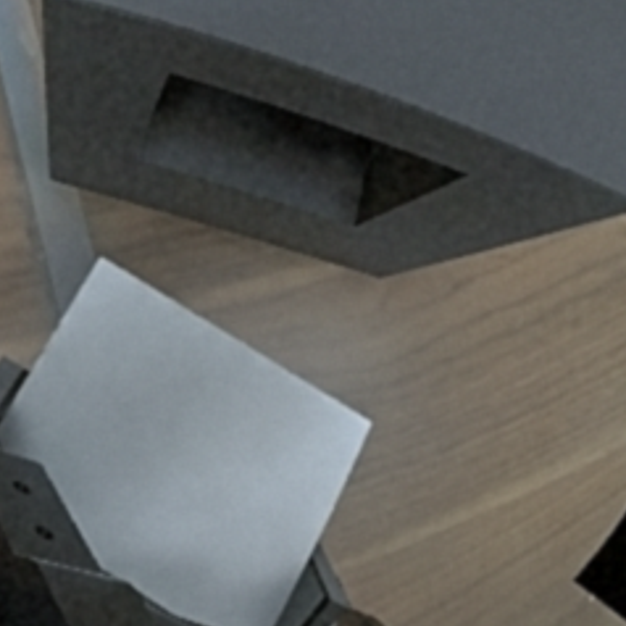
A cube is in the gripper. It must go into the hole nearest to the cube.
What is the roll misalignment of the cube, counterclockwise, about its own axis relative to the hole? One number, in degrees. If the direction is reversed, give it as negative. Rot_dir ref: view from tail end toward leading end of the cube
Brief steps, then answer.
Across its leading end, its midline runs from [77, 295] to [307, 433]
Matched to the hole, that would run from [76, 296] to [309, 433]
So it's rolled about 3° clockwise
=> -3
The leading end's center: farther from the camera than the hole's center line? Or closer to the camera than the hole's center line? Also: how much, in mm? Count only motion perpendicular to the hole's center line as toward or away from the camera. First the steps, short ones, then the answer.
Leading end at [195, 366], hole at [281, 163]
Gap along the axis ≈ 51.7 mm
Pushed straight in, it lands at [248, 163]
Its miss has a component of 7.5 px farther from the camera
Scale that way ≈ 1.26 px/mm
Offset = 7.5 / 1.26 = 6.0 mm
=> Farther, 6.0 mm
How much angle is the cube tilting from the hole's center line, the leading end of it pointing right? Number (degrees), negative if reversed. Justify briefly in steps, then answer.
Leading end at [195, 366]
30 mm back along its center line: [135, 477]
If it were straight, that would be at [161, 488]
The difference has a component of 27.3 px left
At about 4.29 px/mm, that's 27.3 / 4.29 = 6.4 mm
Its tail end leans asin(6.4 / 30) = 12° that way, so its leading end points right
=> +12
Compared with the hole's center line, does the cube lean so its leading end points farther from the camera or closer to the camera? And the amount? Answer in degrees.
Farther, 14 degrees
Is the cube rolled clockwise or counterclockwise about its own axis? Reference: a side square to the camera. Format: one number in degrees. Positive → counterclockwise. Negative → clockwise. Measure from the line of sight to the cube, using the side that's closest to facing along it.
-11
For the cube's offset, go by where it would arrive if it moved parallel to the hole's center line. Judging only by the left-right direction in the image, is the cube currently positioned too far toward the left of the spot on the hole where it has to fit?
Yes
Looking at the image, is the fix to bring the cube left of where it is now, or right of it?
The fix is to bring it right.
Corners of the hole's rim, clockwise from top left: [168, 72], [469, 174], [354, 226], [134, 158]
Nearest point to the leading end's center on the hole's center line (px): [228, 374]
